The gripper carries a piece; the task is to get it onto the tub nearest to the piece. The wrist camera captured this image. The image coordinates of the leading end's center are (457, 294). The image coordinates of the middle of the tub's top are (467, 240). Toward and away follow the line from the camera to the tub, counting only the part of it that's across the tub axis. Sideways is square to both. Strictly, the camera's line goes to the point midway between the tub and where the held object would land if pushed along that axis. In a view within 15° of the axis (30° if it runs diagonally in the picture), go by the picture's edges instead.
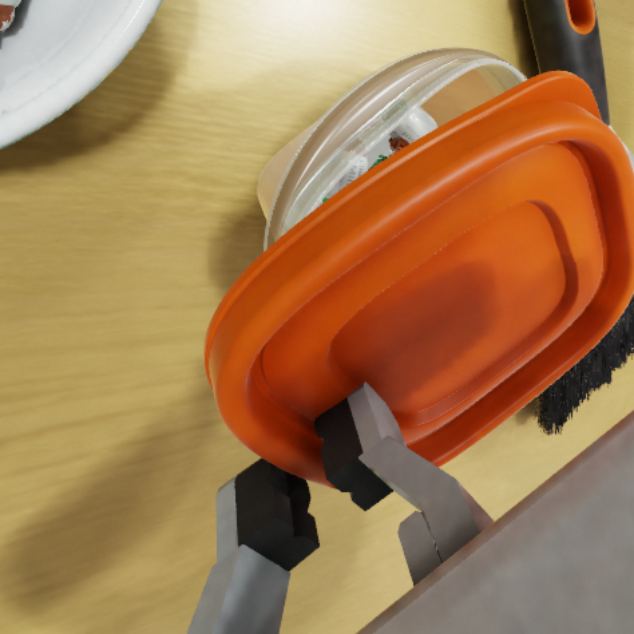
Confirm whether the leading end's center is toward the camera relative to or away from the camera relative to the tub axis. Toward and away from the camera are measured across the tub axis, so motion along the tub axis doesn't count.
toward
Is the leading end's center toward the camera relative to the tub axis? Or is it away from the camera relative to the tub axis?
toward
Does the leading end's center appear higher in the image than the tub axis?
no
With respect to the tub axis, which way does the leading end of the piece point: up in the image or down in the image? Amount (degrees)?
up, 18°
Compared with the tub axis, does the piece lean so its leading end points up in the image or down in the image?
up
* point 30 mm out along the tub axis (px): (534, 276)
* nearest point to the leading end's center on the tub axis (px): (521, 269)
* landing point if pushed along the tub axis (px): (408, 260)
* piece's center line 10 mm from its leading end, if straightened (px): (481, 312)
